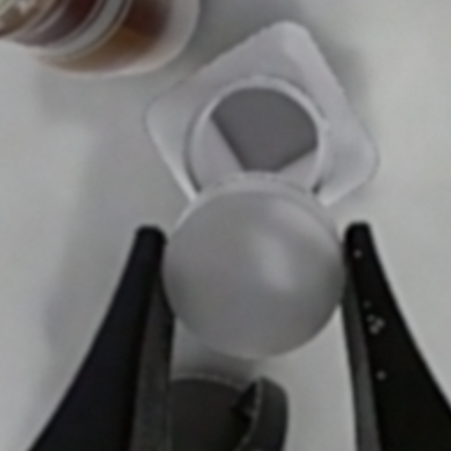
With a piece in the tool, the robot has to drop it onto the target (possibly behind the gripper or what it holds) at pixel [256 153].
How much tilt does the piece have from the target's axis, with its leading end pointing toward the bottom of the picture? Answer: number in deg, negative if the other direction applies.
-1
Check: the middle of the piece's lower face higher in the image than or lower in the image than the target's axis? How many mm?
lower, 24.4 mm
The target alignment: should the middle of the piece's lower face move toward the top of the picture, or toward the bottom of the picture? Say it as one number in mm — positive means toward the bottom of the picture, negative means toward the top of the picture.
-24.4
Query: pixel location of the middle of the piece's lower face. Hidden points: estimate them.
[257, 254]
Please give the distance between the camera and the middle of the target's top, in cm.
13.9 cm
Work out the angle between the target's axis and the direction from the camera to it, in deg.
9°
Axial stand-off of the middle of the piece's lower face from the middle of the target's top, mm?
Can't tell exactly from nearly end-on: roughly 0 to 11 mm. A look from the side would settle it.
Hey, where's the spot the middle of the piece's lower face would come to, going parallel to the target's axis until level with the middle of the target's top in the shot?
[257, 248]
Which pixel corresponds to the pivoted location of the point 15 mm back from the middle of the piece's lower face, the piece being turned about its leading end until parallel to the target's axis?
[253, 276]
